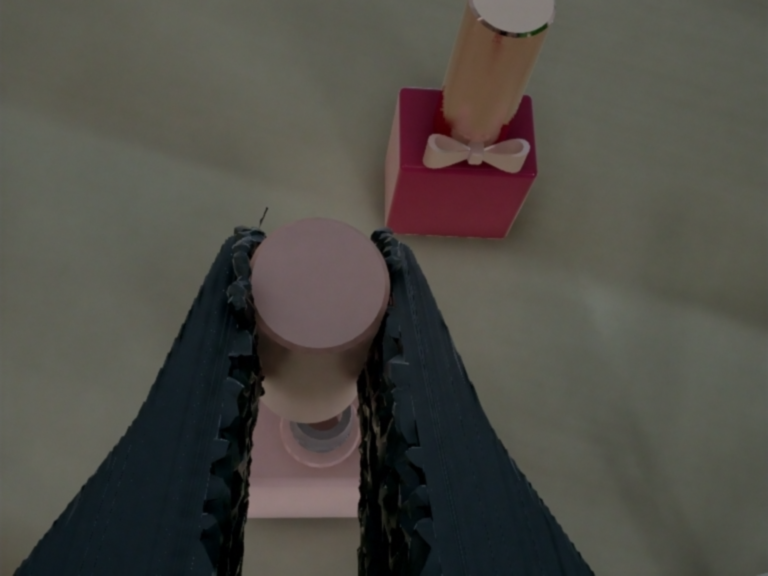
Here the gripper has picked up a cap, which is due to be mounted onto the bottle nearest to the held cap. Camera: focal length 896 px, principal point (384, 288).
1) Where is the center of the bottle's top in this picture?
(322, 411)
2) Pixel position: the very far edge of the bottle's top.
(325, 383)
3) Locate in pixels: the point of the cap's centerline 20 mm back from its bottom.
(311, 335)
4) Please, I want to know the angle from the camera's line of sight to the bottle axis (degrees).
15
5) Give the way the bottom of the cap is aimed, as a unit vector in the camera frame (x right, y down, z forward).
[-0.11, 0.28, 0.95]
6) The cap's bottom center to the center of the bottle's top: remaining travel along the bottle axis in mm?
20 mm
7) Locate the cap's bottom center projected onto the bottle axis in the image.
(327, 376)
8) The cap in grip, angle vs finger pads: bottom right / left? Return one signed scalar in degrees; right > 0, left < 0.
1
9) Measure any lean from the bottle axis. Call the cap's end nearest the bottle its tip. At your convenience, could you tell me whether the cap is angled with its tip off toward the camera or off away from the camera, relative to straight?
Away
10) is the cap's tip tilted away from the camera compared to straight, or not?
yes
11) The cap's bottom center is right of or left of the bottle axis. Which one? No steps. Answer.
left
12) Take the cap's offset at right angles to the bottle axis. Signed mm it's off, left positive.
3 mm
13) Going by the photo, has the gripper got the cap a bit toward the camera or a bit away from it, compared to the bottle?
A bit away from the camera, 1 mm.
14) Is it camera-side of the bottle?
No.
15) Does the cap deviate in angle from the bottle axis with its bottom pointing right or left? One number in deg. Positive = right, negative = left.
-1
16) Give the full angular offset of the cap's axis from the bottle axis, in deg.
6
